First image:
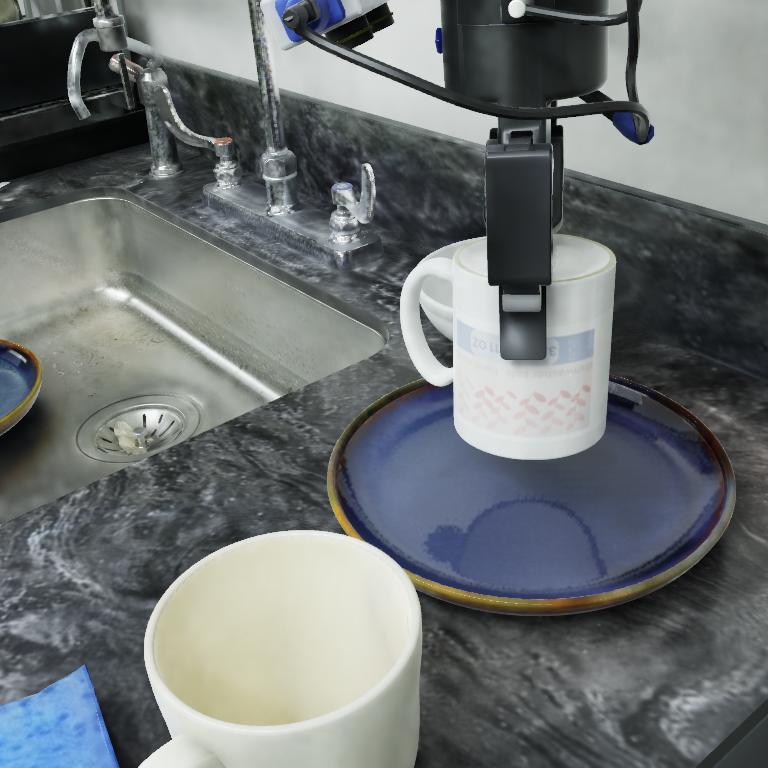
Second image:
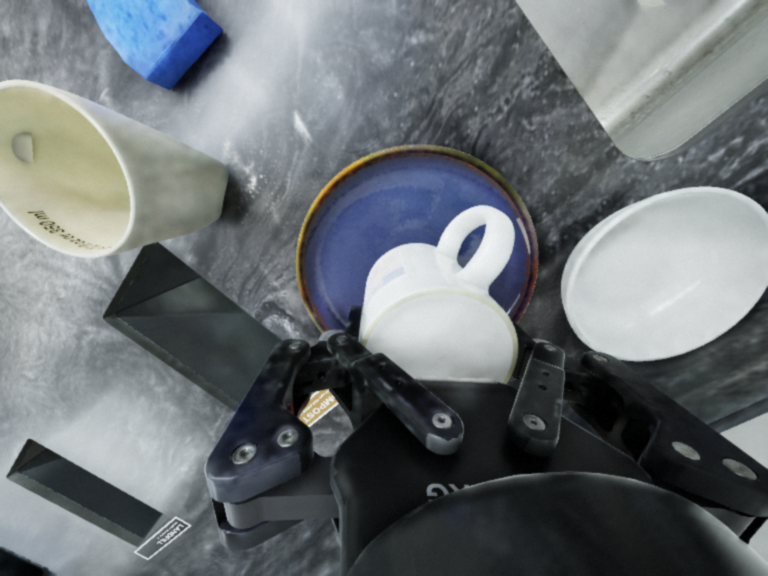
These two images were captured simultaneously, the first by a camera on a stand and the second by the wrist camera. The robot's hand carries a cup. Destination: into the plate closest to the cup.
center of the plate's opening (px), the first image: (525, 461)
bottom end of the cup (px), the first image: (528, 423)
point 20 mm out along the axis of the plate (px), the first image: (526, 431)
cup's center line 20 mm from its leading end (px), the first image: (529, 390)
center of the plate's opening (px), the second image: (412, 279)
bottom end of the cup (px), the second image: (414, 290)
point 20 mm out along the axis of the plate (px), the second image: (412, 286)
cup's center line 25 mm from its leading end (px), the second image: (418, 303)
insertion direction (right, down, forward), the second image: [0.08, -0.36, 0.93]
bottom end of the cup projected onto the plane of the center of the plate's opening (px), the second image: (413, 280)
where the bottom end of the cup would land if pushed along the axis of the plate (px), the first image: (528, 460)

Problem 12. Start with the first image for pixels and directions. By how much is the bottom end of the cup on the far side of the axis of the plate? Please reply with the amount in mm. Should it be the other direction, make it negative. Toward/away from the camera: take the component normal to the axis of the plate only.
+1.3

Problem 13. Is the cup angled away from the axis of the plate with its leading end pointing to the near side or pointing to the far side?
near side

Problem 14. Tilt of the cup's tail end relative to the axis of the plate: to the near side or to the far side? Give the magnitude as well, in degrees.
6 degrees to the far side
